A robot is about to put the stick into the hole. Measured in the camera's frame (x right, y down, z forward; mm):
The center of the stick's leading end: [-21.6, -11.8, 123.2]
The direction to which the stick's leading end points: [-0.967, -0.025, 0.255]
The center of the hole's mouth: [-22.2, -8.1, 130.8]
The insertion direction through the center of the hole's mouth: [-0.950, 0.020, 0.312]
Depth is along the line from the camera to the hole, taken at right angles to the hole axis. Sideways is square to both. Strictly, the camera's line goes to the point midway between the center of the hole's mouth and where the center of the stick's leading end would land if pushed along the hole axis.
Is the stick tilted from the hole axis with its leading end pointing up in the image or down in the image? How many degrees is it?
up, 3°
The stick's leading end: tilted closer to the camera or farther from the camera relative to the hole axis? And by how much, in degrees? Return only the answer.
closer, 3°
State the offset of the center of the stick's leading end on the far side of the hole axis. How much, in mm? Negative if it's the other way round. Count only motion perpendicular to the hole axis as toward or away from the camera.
-6.7
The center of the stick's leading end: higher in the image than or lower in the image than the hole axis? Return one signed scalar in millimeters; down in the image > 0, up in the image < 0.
-4.3
